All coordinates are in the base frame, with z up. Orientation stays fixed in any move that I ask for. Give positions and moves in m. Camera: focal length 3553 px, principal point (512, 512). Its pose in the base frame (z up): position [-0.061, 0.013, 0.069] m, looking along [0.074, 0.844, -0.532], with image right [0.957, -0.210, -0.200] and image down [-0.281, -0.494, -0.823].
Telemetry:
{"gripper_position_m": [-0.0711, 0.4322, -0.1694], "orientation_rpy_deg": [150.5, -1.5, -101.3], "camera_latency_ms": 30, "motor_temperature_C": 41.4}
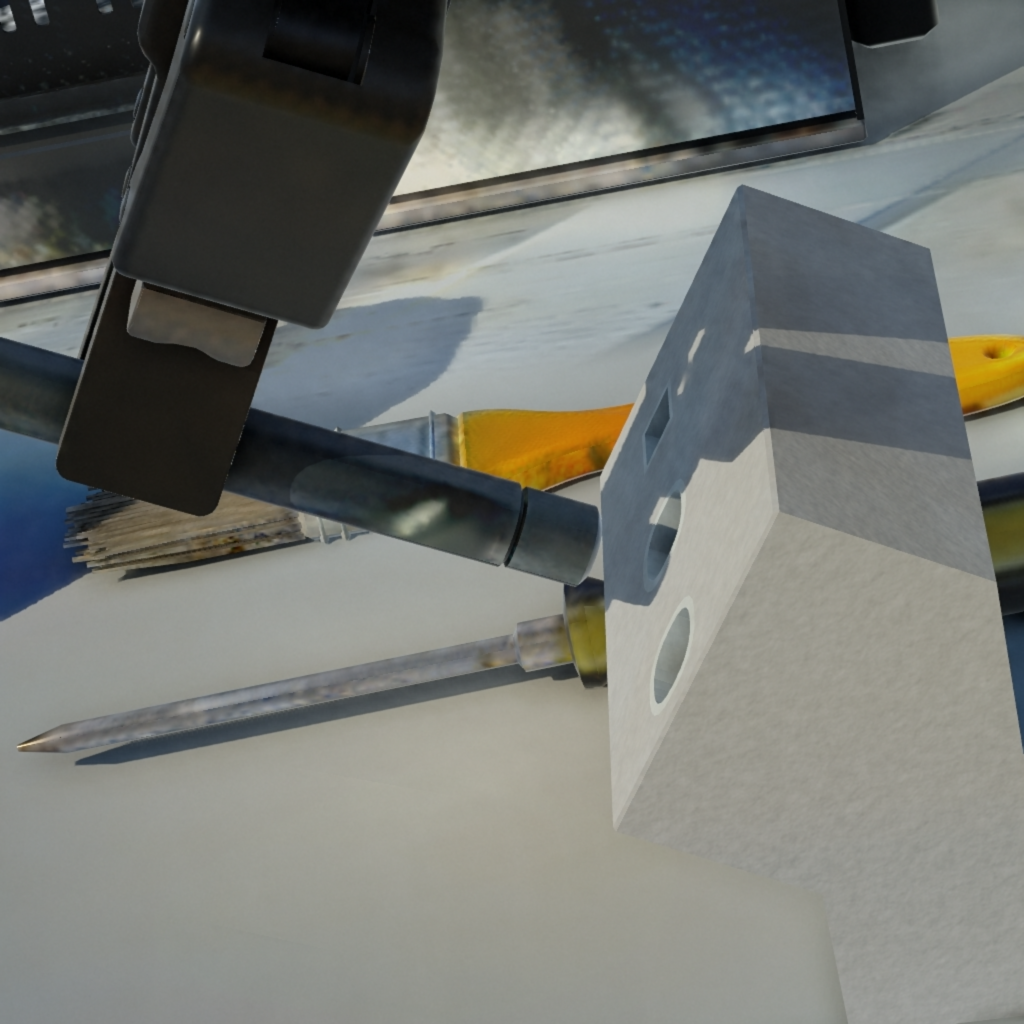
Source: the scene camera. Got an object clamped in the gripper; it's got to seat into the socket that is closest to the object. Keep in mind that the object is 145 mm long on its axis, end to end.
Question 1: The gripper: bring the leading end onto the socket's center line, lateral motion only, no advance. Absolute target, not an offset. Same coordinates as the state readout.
[-0.0692, 0.4415, -0.1696]
